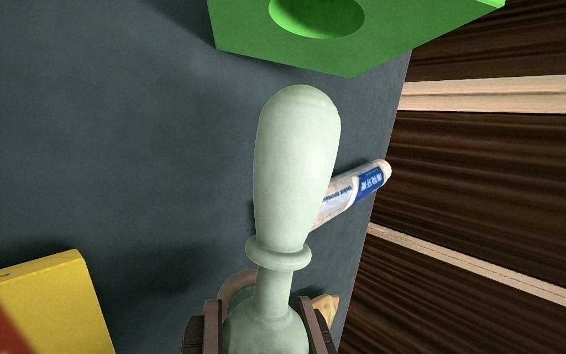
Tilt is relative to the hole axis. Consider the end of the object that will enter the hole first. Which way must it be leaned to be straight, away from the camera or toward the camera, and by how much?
Toward the camera, 3°
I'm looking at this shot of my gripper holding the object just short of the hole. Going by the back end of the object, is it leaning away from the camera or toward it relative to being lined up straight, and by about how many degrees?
Toward the camera, 3°
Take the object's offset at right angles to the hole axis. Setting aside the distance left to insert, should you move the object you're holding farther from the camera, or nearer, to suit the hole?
Nearer
